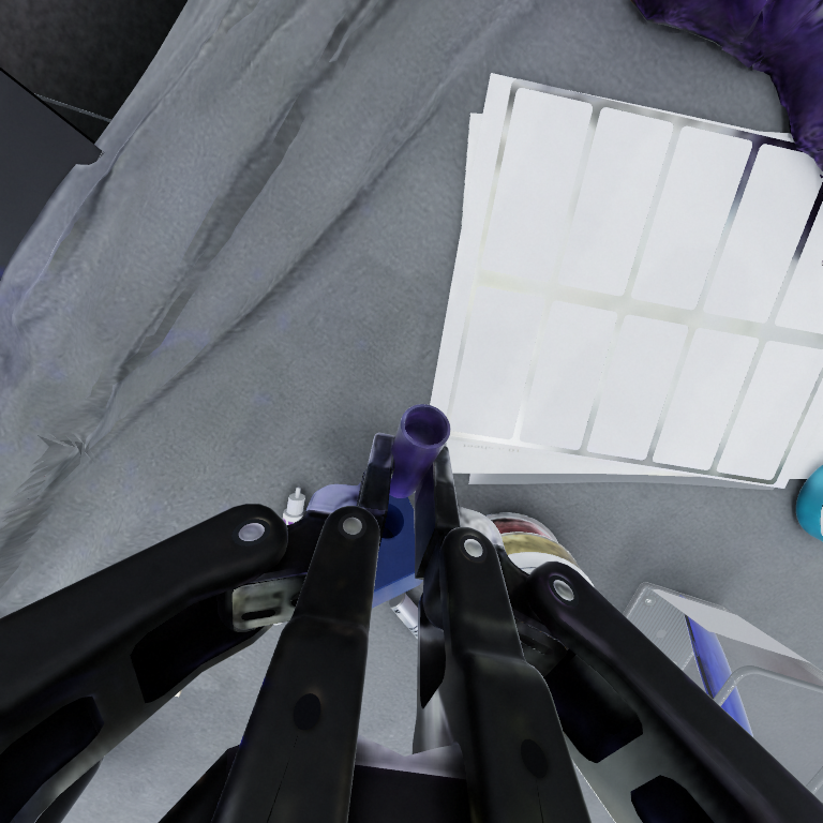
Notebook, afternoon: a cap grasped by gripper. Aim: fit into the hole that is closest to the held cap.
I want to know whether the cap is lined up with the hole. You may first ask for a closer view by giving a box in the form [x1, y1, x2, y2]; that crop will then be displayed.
[270, 350, 490, 570]
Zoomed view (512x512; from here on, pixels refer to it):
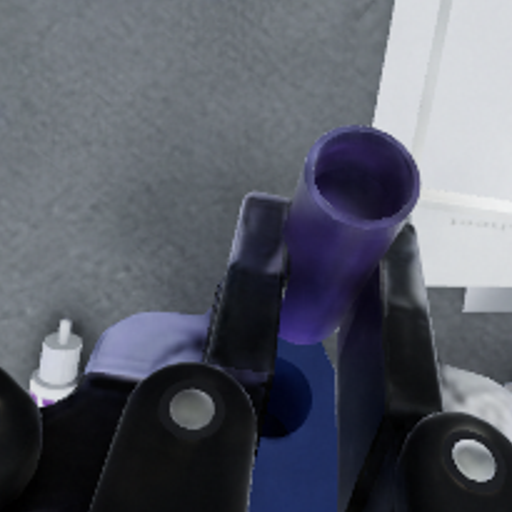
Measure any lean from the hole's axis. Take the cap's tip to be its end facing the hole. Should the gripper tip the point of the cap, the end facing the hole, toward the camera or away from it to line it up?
Toward the camera
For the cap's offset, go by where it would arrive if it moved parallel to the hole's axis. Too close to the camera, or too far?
Too far.
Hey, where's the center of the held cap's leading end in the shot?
[302, 303]
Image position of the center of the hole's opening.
[271, 395]
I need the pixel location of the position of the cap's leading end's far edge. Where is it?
[315, 266]
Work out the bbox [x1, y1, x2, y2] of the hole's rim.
[229, 356, 311, 438]
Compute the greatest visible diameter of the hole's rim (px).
84
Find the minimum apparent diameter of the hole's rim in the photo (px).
81
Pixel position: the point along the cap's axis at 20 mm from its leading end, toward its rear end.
[324, 257]
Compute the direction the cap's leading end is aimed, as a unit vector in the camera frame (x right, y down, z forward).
[-0.19, 0.53, 0.83]
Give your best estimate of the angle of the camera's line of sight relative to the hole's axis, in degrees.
25
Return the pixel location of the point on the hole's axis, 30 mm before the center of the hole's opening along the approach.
[295, 322]
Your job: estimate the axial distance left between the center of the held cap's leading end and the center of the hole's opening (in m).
0.0331
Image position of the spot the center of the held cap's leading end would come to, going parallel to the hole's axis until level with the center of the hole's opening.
[274, 386]
